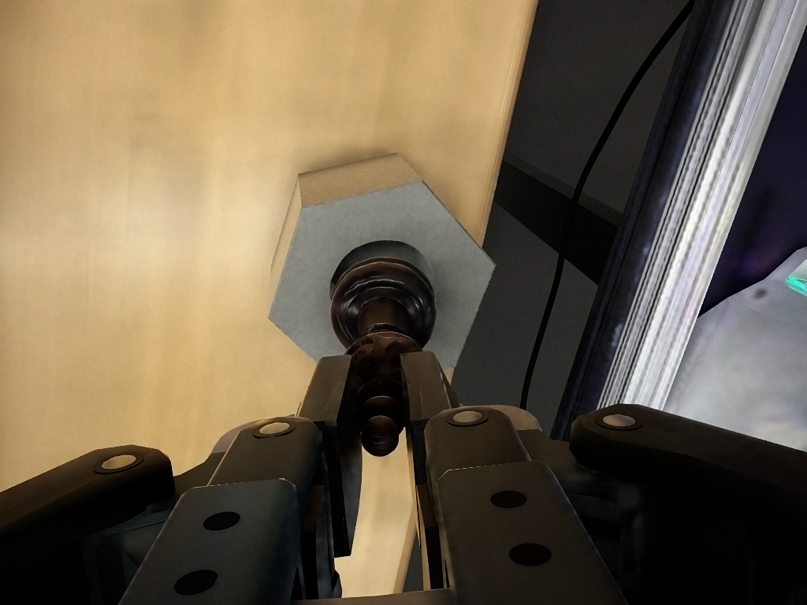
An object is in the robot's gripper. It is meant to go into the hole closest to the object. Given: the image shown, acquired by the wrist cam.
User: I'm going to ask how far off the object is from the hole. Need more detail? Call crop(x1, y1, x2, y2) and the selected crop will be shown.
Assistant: crop(180, 160, 540, 520)
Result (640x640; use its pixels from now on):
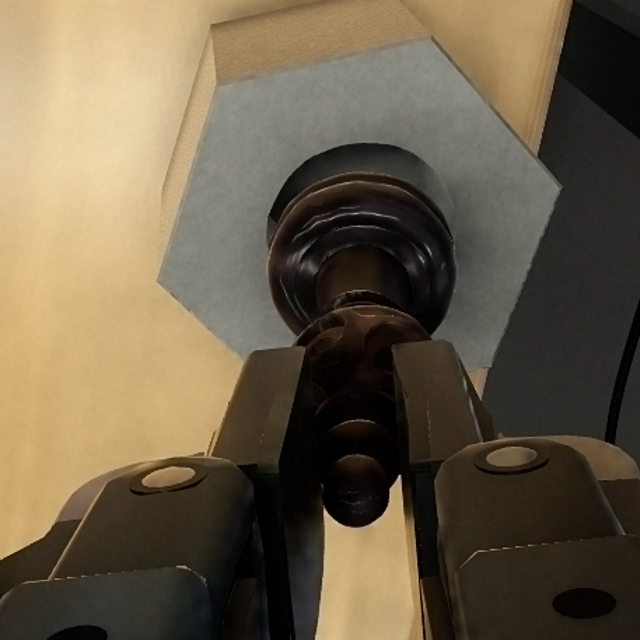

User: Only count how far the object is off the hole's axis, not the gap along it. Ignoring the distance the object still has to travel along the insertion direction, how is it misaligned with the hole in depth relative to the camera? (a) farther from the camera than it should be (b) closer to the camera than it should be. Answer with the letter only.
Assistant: b

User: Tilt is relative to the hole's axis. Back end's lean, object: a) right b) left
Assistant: b

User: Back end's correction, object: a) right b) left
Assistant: a
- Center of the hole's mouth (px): [362, 234]
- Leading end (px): [362, 256]
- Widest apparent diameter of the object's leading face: 185 px
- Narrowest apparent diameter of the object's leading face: 170 px
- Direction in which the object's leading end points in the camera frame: [-0.02, -0.37, 0.93]
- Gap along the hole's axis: 16.7 mm
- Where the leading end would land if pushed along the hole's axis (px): [349, 221]
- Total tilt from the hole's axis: 8°
